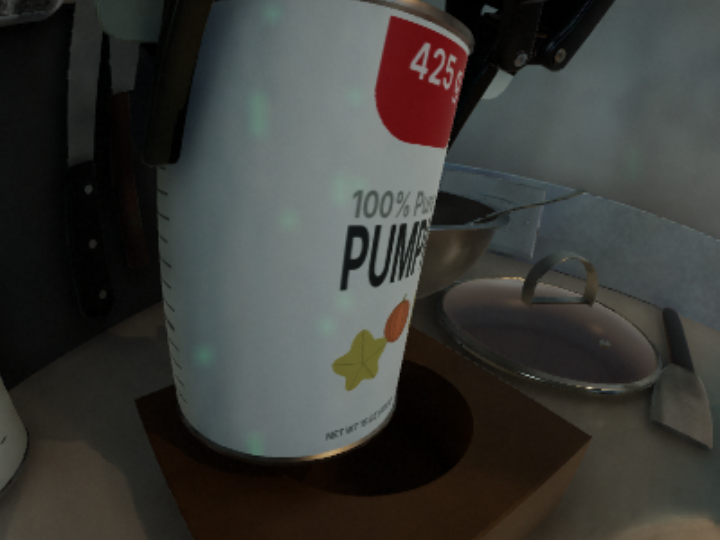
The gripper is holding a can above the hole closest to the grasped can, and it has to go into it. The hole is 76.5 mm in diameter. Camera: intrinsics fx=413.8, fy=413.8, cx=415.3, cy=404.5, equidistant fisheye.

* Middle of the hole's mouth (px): [363, 409]
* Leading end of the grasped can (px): [286, 385]
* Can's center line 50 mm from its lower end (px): [292, 241]
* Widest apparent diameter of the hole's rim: 221 px
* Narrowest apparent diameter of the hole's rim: 143 px
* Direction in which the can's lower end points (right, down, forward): [-0.19, 0.78, 0.59]
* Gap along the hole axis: 7 mm
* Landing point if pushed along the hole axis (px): [287, 403]
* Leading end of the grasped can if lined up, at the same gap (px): [364, 392]
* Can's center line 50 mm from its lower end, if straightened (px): [277, 240]

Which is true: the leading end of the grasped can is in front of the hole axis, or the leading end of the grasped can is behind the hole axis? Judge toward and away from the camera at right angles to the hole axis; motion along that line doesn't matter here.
Behind

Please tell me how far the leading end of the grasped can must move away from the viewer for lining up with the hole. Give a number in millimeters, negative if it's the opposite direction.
-5

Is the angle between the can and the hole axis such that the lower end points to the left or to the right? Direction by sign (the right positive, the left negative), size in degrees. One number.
-5

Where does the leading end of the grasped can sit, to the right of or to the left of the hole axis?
Left

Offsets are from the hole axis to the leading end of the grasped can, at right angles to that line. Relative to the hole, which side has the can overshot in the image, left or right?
Left
